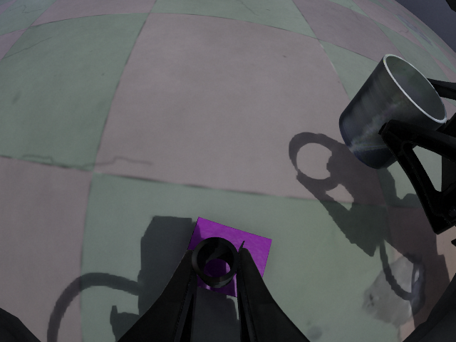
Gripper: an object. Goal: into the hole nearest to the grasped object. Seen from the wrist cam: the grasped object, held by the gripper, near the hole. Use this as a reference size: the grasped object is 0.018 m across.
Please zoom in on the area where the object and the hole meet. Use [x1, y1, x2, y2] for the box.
[160, 220, 260, 320]
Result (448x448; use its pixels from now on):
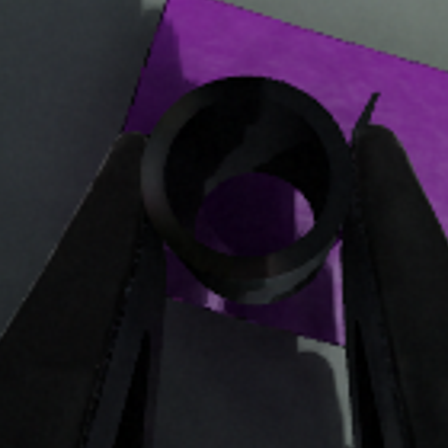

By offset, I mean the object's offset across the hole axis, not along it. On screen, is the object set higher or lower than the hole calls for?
lower

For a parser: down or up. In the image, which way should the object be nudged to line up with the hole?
up

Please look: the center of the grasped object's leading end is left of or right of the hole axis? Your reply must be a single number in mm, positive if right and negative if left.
-5.1

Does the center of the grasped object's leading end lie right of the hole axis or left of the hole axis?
Left

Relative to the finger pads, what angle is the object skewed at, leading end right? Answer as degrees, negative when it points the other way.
0

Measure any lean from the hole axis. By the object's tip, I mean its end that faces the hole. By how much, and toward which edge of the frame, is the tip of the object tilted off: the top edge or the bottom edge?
7° toward the bottom edge
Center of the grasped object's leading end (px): (255, 230)
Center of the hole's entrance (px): (281, 187)
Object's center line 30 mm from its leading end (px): (248, 186)
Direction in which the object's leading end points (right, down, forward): [-0.03, 0.54, 0.84]

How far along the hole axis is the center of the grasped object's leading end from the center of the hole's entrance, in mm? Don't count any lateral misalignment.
Hard to tell when looking along the axis: roughly 6 to 21 mm. A side view would settle it.
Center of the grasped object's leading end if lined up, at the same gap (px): (298, 180)
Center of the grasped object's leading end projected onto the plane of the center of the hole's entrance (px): (243, 230)
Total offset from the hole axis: 7.9 mm
